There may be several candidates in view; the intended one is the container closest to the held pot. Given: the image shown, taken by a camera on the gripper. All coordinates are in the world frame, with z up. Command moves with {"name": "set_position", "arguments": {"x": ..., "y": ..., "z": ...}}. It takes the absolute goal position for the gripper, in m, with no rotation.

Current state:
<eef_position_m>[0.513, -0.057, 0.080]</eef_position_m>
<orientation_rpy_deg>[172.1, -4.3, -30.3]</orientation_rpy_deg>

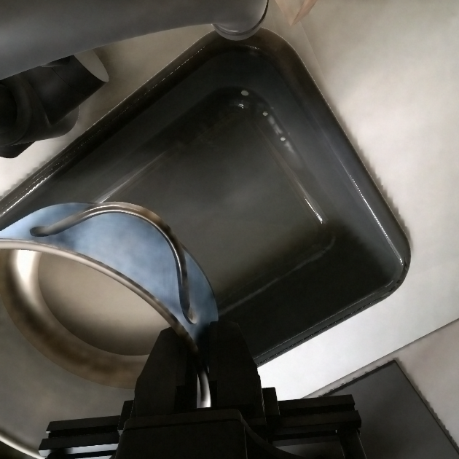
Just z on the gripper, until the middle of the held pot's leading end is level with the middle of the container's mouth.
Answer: {"name": "set_position", "arguments": {"x": 0.513, "y": -0.057, "z": 0.042}}

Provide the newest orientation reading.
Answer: [172.1, -4.3, -30.3]
